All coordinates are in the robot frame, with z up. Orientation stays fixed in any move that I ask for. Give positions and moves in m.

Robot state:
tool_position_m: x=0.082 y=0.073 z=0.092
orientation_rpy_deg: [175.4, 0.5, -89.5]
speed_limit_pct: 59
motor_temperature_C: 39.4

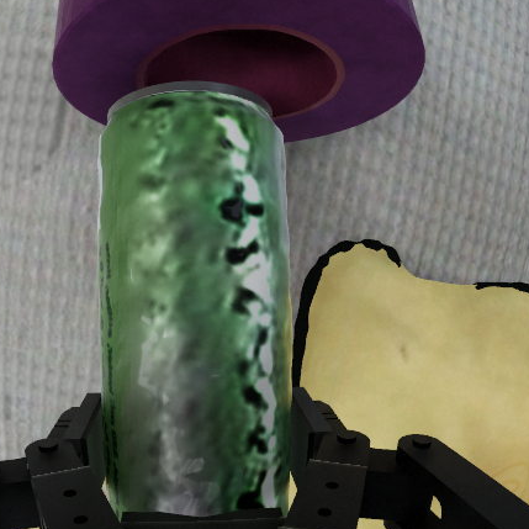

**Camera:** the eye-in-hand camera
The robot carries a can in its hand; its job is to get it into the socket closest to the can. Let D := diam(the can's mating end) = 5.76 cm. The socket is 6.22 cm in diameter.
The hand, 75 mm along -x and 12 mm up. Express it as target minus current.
x=-0.075 y=0.000 z=0.012
